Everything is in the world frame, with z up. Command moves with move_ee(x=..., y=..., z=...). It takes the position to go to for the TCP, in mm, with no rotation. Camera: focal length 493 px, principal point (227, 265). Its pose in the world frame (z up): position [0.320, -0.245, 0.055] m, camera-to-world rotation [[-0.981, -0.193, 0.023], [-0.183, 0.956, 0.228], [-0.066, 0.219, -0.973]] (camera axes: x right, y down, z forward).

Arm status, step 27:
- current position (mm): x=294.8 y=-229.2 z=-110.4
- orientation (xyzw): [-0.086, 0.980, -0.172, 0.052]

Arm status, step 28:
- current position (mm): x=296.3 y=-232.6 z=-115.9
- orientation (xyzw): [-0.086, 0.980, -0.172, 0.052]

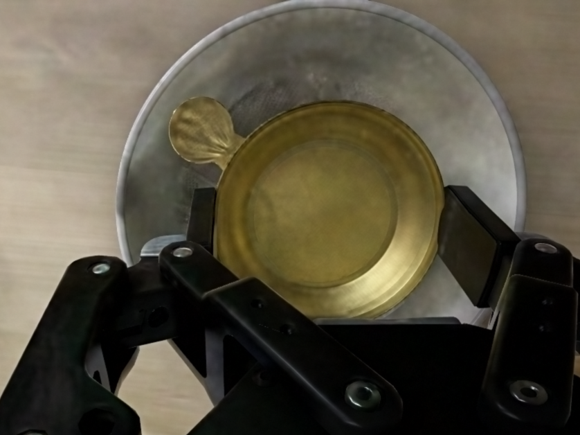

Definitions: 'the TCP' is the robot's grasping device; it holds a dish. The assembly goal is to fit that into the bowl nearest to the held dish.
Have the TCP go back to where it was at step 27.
move_ee(x=294.8, y=-229.2, z=-110.4)

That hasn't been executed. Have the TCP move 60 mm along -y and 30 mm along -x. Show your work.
Now at x=296.3 y=-232.6 z=-115.9
Move by x=-30.0 y=-60.0 z=0.0
x: 296.3 - 30.0 = 266.3
y: -232.6 - 60.0 = -292.6
z: -115.9 + 0.0 = -115.9
Answer: move_ee(x=266.3, y=-292.6, z=-115.9)

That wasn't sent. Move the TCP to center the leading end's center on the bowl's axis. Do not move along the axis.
move_ee(x=297.2, y=-230.8, z=-115.9)
